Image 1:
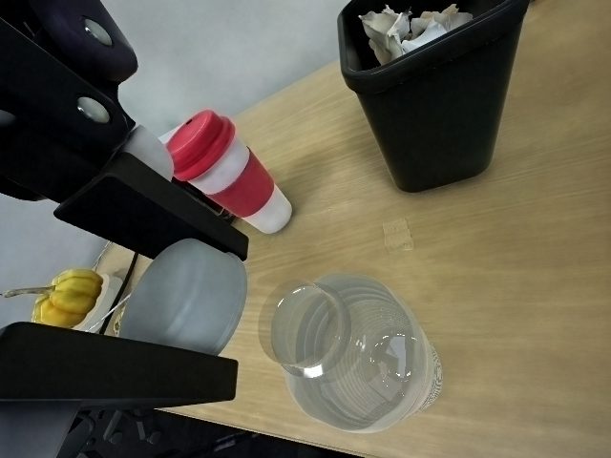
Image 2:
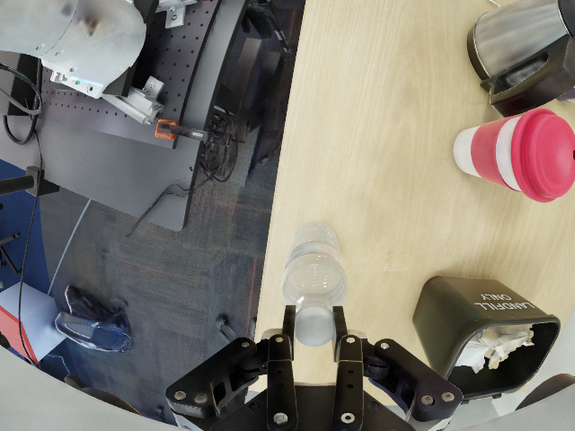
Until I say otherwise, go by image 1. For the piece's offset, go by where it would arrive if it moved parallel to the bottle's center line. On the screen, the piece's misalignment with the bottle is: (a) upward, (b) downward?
(b) downward
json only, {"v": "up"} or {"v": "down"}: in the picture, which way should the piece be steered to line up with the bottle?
{"v": "up"}
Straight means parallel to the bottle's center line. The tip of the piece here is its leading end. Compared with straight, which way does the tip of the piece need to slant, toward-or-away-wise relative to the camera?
Away from the camera
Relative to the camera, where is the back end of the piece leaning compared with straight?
Away from the camera
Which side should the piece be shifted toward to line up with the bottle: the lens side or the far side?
the lens side
